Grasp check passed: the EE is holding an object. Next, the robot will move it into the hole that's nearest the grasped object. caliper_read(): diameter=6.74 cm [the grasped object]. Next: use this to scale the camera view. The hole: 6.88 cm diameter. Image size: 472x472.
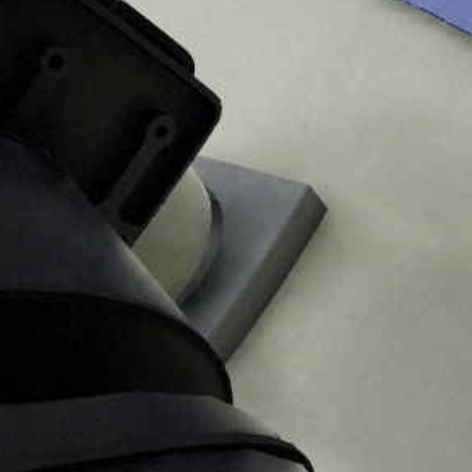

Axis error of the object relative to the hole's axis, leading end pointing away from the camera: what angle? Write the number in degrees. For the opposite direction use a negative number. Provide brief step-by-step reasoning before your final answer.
If it were straight, the object would be seen about 53° from end-on
It's seen about 59° from end-on
Its tail end leans 59 - 53 = 6° away from the camera, so its leading end points towards the camera
Answer: -6
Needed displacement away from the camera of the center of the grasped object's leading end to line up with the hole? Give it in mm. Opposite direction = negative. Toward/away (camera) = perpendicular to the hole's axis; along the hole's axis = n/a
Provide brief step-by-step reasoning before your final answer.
Leading end at (156, 248), hole at (154, 250)
Gap along the axis ≈ 9.9 mm
Pushed straight in, it lands at (171, 260)
Its miss has a component of 19.9 px towards the camera
Scale that way ≈ 1.5 px/mm
Offset = 19.9 / 1.5 = 13.3 mm
Answer: 13.3
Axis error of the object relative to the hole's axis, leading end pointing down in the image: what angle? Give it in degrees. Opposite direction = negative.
-9
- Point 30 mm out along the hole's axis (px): (105, 213)
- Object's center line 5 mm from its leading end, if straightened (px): (148, 241)
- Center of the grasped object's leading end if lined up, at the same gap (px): (139, 238)
